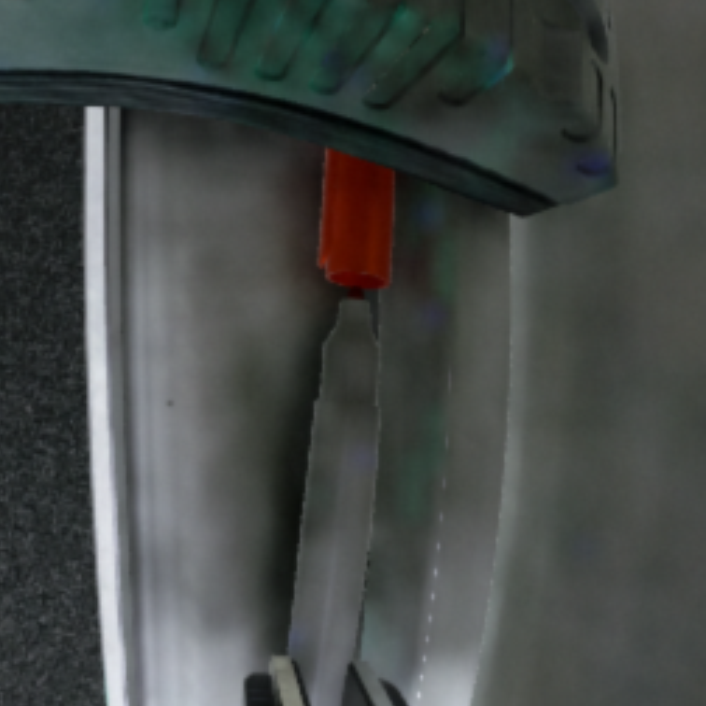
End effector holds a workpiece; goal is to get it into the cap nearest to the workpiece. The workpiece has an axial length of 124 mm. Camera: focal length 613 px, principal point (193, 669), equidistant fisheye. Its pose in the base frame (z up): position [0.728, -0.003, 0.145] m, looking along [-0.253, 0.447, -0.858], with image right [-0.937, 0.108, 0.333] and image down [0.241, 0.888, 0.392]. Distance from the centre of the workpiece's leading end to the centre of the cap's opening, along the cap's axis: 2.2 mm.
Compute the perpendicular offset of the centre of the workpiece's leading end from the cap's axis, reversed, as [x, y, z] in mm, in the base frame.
[-1.3, 0.3, -1.5]
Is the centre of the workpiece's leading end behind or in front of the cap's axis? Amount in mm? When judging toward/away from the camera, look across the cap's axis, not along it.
Unclear from this view: somewhere between 5.0 mm in front and 6.0 mm behind. A closer look or another angle would help.
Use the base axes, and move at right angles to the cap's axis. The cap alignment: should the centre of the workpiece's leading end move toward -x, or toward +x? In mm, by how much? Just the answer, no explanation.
1.3 mm -x
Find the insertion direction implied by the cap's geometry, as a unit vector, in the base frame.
[-0.20, -0.98, -0.01]
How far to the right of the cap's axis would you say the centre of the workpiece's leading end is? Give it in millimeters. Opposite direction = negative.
-0.3
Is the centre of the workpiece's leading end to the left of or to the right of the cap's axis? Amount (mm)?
0.3 mm left
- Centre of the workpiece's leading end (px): (356, 286)
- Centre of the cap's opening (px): (357, 280)
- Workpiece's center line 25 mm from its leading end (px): (349, 383)
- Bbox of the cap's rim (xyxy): [329, 271, 386, 288]
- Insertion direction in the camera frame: [0.08, -0.92, -0.38]
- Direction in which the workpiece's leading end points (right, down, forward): [0.06, -0.93, -0.37]
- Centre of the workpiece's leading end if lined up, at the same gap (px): (357, 288)
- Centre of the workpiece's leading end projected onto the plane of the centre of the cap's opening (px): (356, 278)
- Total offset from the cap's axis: 2.0 mm
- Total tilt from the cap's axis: 1.4°
